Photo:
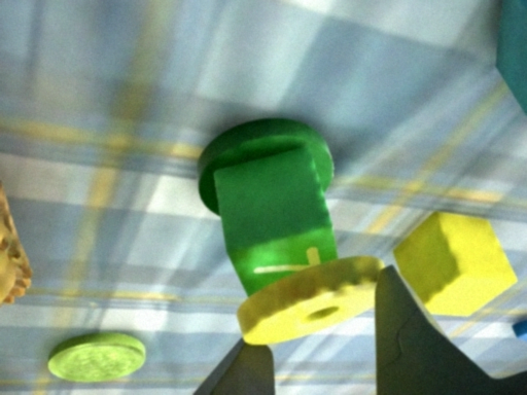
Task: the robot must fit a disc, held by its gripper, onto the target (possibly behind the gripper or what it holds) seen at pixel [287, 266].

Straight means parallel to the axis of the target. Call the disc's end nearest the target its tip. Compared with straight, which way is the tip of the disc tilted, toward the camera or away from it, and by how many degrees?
Toward the camera, 12°

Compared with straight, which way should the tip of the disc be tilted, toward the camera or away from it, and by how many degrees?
Away from the camera, 12°

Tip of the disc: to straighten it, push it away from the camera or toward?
Away

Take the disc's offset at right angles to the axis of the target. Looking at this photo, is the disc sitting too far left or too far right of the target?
It's sitting too far right.

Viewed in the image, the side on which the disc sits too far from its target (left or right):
Right

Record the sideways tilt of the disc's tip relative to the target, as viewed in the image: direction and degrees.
Left, 7°

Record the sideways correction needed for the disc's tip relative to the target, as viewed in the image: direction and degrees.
Right, 7°

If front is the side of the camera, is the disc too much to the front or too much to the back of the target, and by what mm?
Too much to the back, 2 mm.

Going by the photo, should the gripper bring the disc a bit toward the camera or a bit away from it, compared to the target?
A bit toward the camera, 2 mm.
